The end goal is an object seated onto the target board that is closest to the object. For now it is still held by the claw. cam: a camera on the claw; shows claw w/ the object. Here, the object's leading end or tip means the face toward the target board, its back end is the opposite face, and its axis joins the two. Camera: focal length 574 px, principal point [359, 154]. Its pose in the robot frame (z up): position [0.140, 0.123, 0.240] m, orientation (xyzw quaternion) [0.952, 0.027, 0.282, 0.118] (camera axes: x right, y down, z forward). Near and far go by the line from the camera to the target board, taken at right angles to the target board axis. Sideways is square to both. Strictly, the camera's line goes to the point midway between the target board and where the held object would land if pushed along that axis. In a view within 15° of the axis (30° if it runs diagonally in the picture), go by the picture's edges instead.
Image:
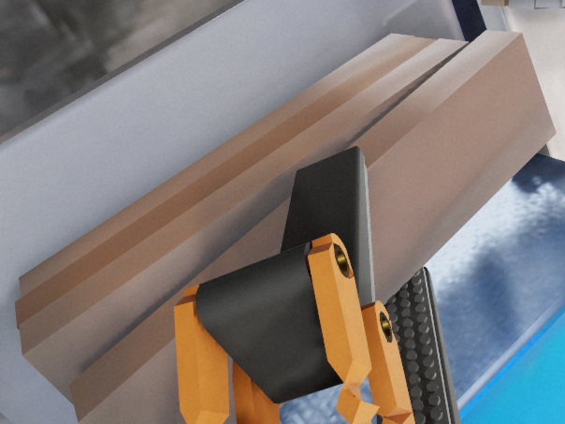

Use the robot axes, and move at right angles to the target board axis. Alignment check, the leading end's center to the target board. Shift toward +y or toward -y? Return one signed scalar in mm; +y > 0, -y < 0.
-0.4

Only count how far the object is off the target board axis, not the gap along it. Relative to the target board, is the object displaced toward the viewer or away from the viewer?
Away from the viewer

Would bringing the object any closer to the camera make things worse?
No

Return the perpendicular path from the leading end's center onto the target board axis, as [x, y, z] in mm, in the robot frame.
[-8.0, -0.4, 0.0]

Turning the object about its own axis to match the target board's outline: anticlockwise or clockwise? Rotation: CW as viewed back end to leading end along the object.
clockwise

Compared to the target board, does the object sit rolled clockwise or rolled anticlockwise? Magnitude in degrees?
4° anticlockwise

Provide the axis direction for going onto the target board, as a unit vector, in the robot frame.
[0.00, 0.00, -1.00]

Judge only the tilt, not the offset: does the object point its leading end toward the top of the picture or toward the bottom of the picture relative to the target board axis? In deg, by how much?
1° down

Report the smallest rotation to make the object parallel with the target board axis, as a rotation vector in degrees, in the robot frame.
[1, -1, 0]

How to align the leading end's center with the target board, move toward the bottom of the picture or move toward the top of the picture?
down

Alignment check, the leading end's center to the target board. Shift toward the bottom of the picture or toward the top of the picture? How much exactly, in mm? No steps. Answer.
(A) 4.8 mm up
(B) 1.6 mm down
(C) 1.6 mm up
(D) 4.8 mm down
D

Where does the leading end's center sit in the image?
[339, 229]

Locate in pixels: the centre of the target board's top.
[309, 225]

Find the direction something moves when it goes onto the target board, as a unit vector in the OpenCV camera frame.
[-0.53, -0.24, 0.81]

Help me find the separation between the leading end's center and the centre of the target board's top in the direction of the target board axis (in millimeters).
7.1

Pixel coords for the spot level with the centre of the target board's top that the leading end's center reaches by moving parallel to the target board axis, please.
[329, 222]
